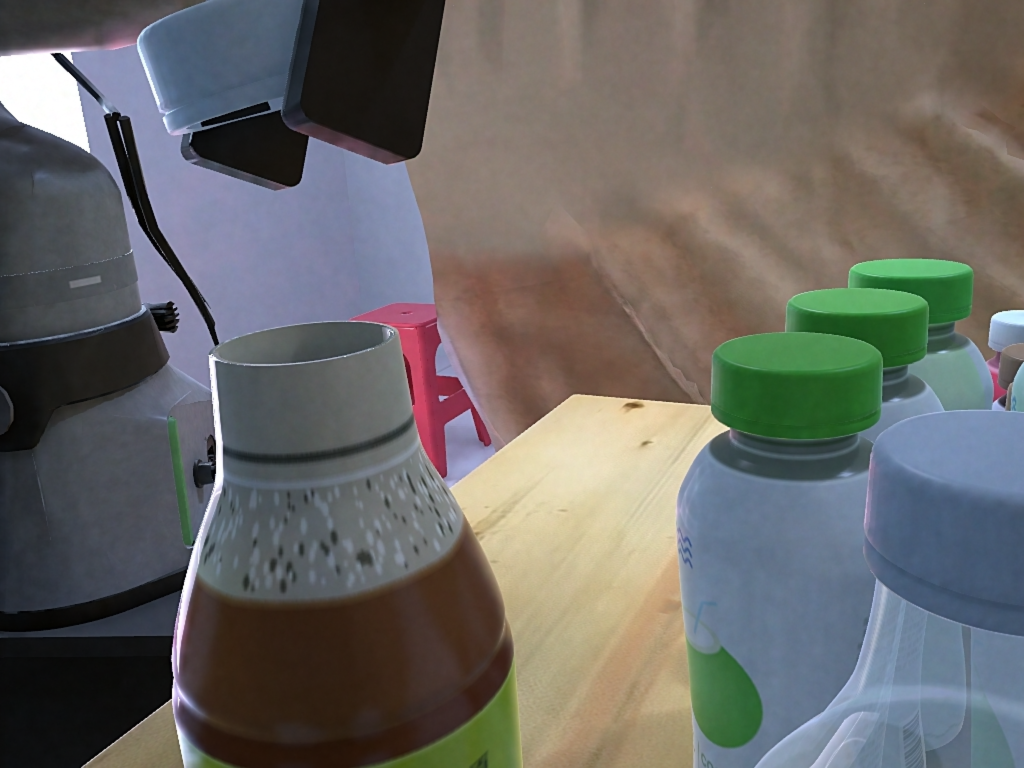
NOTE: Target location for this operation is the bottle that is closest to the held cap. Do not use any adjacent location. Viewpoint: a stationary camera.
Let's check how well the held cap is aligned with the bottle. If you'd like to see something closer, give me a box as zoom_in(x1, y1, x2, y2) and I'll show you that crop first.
zoom_in(80, 0, 630, 550)
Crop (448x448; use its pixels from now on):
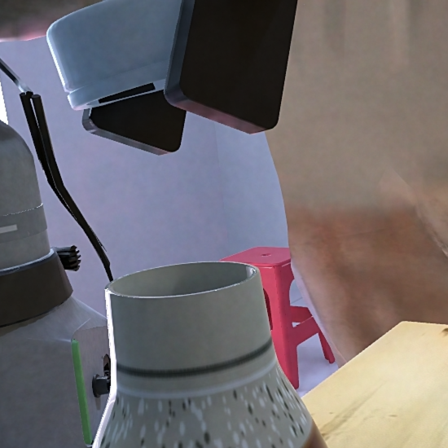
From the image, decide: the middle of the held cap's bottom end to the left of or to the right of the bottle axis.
right
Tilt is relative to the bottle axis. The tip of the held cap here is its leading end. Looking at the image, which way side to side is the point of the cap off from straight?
Right
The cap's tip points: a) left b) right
b
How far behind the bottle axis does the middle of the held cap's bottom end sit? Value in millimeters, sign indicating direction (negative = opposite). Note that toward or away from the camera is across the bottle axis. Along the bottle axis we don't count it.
+13.2
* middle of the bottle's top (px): (183, 278)
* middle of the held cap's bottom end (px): (163, 84)
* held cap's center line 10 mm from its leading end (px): (147, 36)
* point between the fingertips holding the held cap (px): (167, 130)
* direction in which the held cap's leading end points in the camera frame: [0.27, 0.91, 0.30]
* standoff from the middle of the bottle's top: 39.4 mm
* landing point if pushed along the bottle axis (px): (187, 265)
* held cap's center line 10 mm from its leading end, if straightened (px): (157, 34)
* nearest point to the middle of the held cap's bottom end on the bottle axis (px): (157, 83)
